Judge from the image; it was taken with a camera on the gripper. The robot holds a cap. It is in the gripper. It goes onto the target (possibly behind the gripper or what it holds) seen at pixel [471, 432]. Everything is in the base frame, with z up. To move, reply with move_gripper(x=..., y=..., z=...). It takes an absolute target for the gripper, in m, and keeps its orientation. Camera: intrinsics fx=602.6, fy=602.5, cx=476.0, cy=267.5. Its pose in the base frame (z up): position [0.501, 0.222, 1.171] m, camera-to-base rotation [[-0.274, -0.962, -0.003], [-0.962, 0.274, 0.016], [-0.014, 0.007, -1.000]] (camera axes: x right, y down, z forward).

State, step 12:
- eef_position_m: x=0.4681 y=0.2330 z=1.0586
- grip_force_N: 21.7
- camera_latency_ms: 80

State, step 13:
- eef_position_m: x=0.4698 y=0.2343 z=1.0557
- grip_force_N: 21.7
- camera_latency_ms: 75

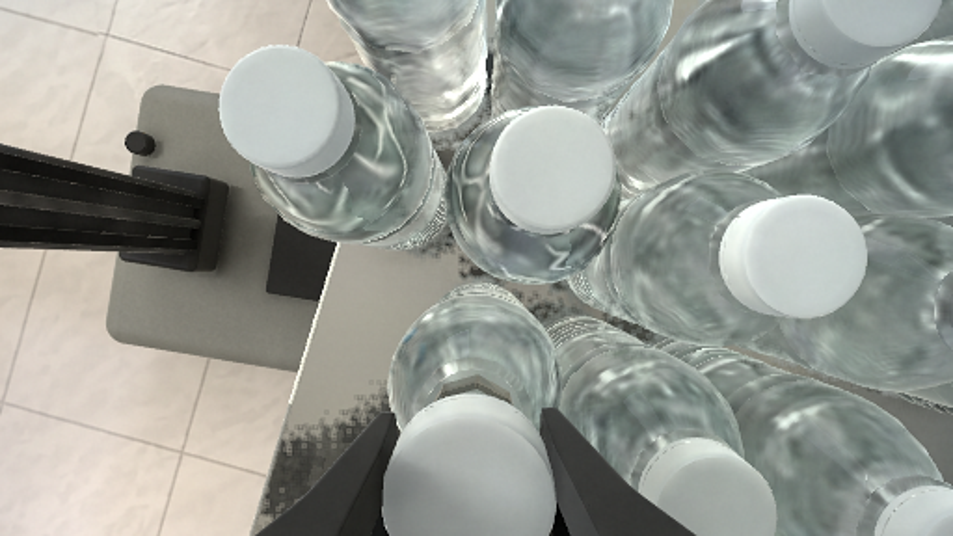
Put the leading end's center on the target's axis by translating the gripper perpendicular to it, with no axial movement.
move_gripper(x=0.4685, y=0.2351, z=1.0557)
